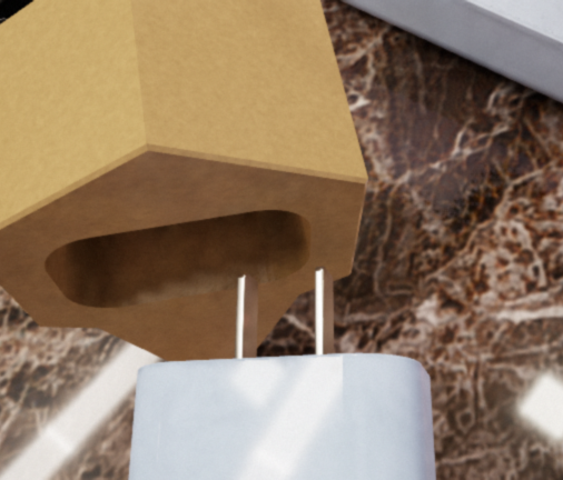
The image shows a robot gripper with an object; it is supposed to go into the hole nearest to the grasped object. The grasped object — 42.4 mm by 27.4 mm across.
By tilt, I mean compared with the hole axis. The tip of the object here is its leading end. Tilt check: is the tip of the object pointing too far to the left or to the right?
right
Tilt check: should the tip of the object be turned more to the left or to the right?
left
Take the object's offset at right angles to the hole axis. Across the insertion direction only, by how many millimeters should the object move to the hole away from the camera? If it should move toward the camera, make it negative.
+5.1 mm
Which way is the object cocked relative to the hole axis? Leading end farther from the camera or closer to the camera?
closer
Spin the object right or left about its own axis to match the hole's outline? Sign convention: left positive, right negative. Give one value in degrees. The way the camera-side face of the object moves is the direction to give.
-17
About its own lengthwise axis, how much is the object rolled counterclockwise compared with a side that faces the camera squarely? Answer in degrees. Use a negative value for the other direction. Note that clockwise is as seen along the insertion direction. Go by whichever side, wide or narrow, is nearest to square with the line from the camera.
18
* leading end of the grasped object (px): (285, 273)
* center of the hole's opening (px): (184, 263)
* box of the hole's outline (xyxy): [44, 210, 310, 307]
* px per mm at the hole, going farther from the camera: 2.6
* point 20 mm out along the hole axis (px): (199, 377)
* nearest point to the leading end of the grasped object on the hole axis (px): (189, 302)
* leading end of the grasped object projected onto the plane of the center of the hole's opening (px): (277, 234)
